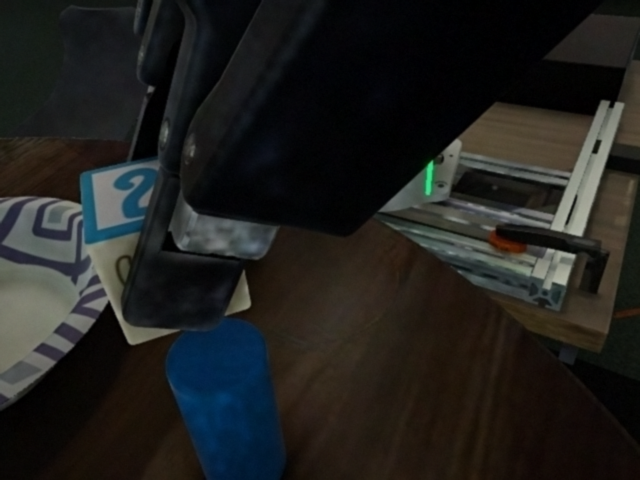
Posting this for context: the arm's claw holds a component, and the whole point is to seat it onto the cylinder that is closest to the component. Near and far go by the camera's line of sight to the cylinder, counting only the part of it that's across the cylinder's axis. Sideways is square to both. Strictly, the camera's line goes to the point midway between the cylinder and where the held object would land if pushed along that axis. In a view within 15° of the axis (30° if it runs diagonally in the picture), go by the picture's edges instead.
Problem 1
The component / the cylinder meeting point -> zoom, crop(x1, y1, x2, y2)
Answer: crop(80, 90, 470, 480)
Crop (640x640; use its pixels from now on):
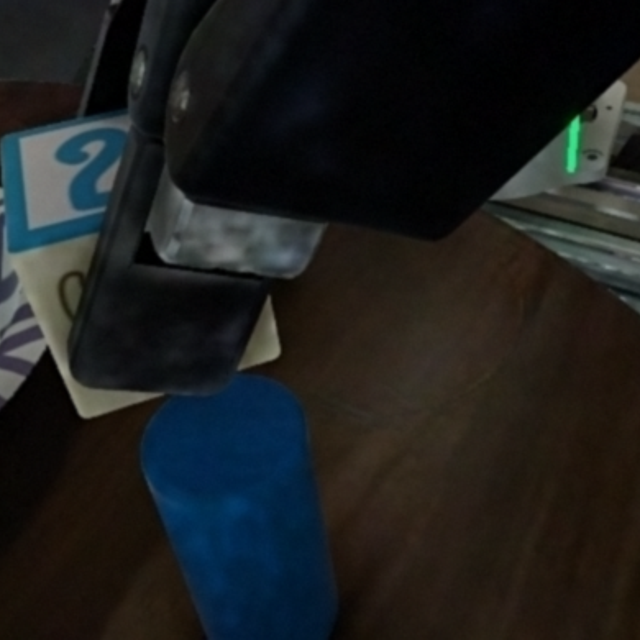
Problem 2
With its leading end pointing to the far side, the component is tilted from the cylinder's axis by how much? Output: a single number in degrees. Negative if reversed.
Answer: 0
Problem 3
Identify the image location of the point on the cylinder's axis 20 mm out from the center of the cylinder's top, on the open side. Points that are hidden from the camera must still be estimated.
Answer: (200, 351)
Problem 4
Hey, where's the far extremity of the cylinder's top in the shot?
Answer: (205, 375)
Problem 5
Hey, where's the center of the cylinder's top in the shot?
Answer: (223, 432)
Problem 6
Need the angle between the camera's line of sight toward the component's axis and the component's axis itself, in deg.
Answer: 49 deg
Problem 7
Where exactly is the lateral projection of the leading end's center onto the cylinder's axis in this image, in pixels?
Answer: (193, 326)
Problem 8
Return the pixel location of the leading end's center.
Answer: (167, 325)
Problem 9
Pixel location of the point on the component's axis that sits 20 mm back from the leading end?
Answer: (134, 224)
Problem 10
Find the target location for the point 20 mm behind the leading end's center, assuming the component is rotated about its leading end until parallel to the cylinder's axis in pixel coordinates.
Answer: (136, 223)
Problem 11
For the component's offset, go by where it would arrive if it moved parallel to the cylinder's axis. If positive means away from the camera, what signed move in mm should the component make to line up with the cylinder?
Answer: -2 mm
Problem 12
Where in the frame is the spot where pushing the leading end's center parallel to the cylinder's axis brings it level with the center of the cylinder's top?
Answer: (199, 431)
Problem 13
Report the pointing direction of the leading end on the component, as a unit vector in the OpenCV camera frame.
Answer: [0.07, 0.78, 0.63]
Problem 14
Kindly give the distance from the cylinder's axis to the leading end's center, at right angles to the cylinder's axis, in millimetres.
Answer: 4 mm
